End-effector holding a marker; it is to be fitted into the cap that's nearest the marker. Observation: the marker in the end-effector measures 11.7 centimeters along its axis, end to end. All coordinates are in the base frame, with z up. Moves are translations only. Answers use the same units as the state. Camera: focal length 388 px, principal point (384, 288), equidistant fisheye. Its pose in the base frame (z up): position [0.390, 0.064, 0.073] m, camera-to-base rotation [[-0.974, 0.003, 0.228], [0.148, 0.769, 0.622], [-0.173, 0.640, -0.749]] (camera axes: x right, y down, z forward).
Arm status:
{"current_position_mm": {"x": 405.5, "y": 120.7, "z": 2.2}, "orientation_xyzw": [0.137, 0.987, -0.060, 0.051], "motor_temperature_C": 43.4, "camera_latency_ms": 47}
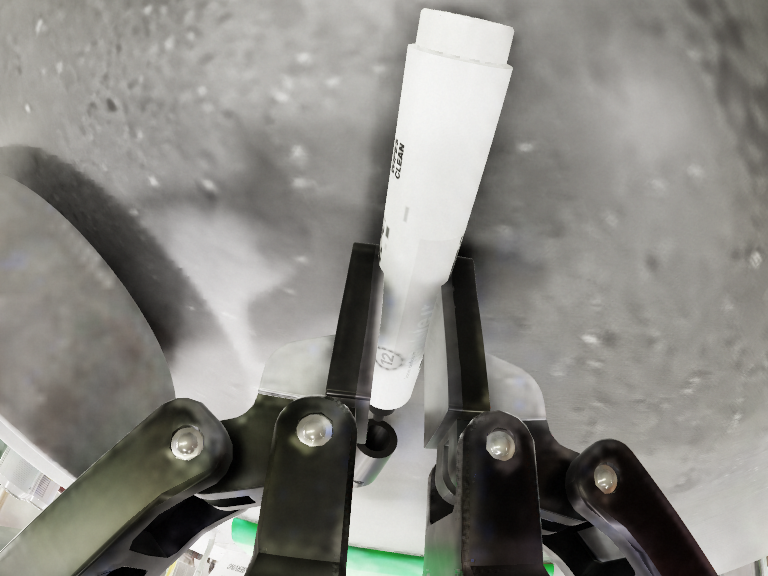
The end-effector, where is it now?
{"x": 405.5, "y": 120.7, "z": 2.2}
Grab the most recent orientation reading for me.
[0.137, 0.987, -0.060, 0.051]
